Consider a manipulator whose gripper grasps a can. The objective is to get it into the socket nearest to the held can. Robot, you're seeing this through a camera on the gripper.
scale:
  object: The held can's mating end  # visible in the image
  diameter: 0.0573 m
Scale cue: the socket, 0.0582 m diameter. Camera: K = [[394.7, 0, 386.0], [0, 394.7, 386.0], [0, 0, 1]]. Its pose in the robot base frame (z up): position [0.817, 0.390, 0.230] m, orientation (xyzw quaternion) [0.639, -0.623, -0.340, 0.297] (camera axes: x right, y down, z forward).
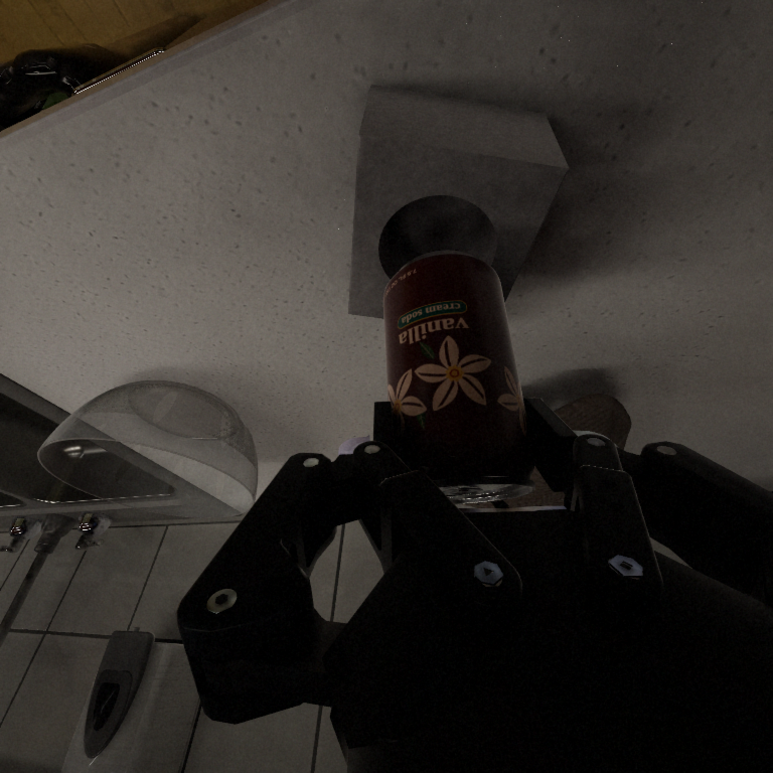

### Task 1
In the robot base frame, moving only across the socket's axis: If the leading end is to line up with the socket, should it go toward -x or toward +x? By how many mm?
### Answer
+x, 9.4 mm

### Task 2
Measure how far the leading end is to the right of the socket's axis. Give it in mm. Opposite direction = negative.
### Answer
1.1

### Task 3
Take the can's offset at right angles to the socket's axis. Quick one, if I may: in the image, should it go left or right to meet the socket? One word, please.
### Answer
left

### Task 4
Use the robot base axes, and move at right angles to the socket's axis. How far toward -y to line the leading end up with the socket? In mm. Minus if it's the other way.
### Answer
-2.2

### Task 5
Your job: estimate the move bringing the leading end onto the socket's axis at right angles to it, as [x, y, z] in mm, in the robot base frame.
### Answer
[9.4, 2.2, 0.0]

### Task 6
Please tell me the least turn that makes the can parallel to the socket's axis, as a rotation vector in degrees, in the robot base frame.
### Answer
[-6, 13, 0]

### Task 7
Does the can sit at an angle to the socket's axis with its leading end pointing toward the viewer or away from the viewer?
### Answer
toward

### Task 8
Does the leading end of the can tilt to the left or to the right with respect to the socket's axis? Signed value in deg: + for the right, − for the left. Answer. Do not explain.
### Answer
-4

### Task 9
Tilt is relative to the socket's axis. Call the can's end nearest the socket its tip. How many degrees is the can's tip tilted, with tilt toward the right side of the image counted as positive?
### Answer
-4°

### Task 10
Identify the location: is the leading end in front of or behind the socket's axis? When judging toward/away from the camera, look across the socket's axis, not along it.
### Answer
behind

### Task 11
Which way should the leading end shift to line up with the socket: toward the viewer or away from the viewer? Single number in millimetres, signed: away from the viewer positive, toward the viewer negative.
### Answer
-9.5

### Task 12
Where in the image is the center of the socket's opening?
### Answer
(436, 252)

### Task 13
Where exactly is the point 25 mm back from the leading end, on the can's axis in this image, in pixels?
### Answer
(444, 324)

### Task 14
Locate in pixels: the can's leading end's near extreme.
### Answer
(439, 248)

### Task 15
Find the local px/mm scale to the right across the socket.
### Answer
2.0

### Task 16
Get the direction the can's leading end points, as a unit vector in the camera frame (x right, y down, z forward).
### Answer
[-0.04, -0.91, 0.40]

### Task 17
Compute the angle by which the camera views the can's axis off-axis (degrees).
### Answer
52 degrees

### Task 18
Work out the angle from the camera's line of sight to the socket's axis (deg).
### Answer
35 degrees

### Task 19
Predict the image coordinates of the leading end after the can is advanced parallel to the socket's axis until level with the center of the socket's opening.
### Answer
(439, 268)

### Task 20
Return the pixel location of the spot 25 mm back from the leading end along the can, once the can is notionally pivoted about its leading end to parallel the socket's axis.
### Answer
(440, 317)
